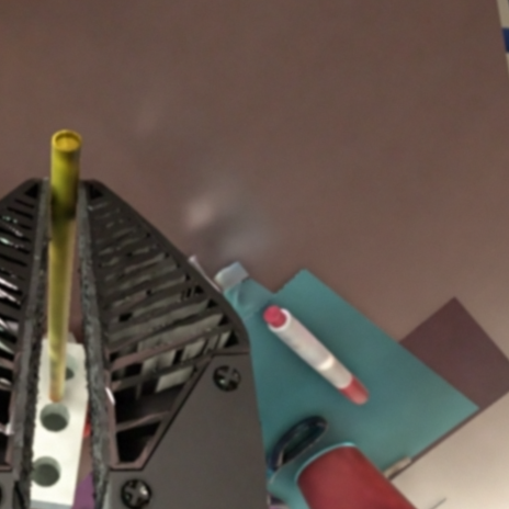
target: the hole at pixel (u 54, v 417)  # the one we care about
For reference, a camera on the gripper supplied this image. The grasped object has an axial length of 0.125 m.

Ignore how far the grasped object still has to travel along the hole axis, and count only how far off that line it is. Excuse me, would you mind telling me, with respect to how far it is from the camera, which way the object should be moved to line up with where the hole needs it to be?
Nearer the camera
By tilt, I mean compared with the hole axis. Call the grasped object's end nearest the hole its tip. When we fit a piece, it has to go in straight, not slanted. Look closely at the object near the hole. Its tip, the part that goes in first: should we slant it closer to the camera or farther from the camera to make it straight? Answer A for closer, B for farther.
B
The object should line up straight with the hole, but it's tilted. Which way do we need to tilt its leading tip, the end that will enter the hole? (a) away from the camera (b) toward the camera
a
